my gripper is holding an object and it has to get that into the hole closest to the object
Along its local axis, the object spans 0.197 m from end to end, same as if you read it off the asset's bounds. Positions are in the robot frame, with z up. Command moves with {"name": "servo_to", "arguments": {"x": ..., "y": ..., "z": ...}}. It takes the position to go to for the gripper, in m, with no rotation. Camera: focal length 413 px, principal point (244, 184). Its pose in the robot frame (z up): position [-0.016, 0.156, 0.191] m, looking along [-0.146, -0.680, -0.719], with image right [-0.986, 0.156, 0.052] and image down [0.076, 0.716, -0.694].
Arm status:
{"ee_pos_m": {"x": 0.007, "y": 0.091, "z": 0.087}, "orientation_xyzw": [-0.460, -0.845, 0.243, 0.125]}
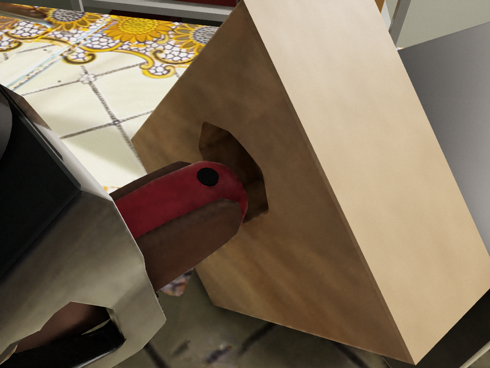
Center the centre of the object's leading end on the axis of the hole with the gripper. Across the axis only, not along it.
{"name": "servo_to", "arguments": {"x": 0.008, "y": 0.089, "z": 0.091}}
